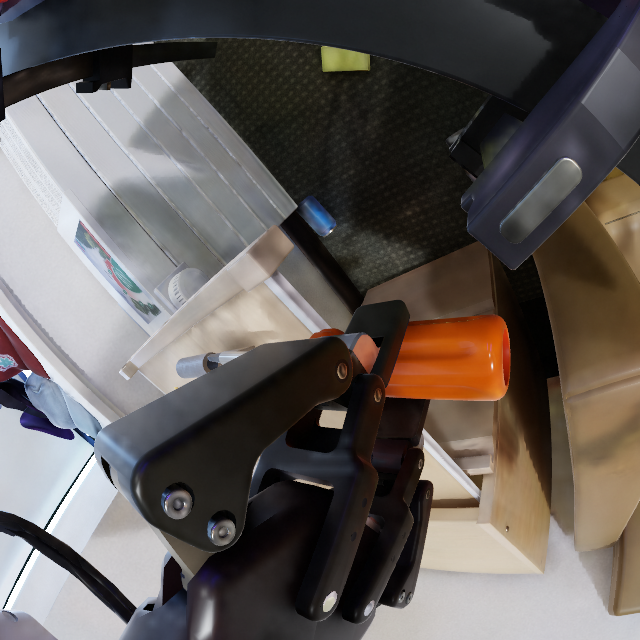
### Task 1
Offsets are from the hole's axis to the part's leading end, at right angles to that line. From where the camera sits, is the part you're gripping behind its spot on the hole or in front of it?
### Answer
In front
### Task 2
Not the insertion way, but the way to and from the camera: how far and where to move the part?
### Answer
3.8 mm farther from the camera
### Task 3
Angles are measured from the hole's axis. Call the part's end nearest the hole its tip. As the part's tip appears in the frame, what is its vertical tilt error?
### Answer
Tip tilted up
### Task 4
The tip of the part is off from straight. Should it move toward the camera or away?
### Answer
toward
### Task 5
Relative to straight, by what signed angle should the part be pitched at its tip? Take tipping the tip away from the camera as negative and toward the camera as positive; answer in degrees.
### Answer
+3°
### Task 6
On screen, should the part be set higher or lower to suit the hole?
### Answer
lower
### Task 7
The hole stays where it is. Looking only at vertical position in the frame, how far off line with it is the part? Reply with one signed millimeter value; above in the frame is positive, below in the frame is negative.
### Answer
+5.0 mm
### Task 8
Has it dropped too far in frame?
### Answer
No
